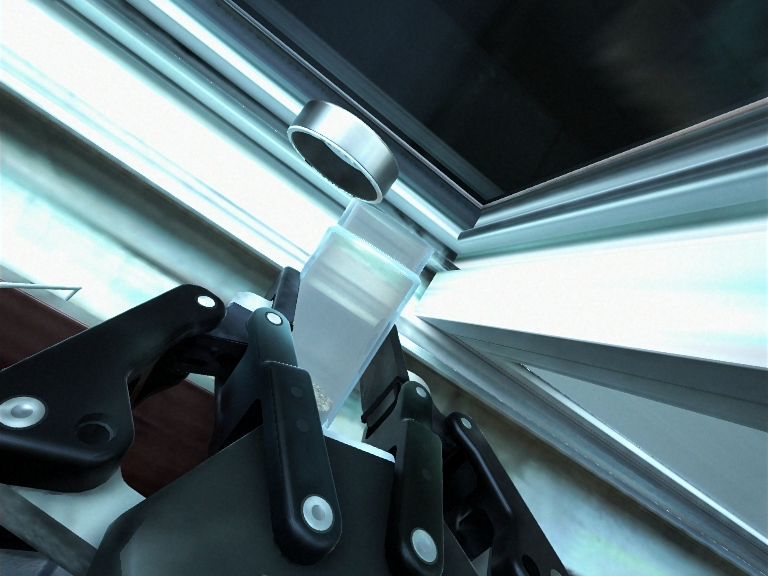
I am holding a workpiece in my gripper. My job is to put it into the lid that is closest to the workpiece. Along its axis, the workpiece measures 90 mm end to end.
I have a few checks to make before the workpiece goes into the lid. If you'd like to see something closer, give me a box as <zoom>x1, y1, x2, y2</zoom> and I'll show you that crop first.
<zoom>210, 40, 630, 460</zoom>
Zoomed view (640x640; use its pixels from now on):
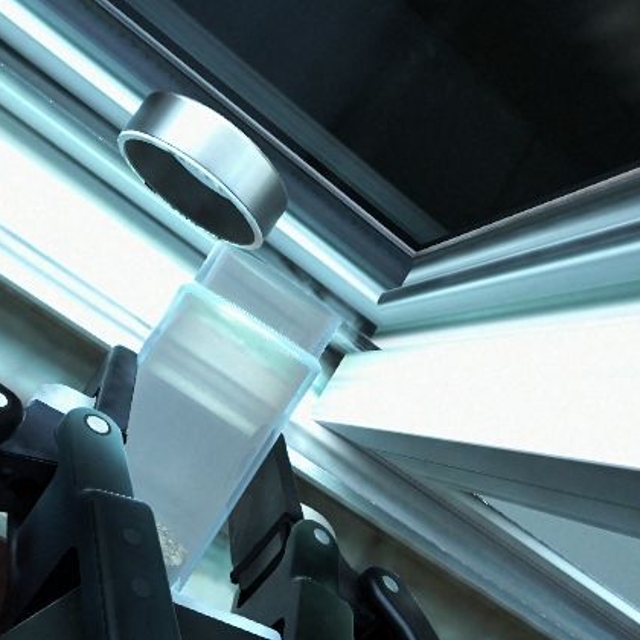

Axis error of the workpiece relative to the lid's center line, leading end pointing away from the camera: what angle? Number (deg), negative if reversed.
-8

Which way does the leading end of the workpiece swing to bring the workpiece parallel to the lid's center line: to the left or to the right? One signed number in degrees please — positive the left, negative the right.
-3

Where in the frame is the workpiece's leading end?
(279, 282)

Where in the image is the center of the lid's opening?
(190, 195)

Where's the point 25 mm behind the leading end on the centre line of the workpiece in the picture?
(229, 363)

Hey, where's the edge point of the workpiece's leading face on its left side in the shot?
(217, 241)

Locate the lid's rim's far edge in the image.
(184, 216)

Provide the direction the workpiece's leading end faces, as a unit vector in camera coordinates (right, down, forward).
[0.53, -0.85, -0.04]

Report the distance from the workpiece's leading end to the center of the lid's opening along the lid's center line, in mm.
5.3

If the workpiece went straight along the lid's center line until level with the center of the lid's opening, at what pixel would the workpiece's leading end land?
(290, 265)

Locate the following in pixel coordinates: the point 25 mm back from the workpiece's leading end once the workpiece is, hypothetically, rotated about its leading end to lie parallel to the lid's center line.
(226, 361)

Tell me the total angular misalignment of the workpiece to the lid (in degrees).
9
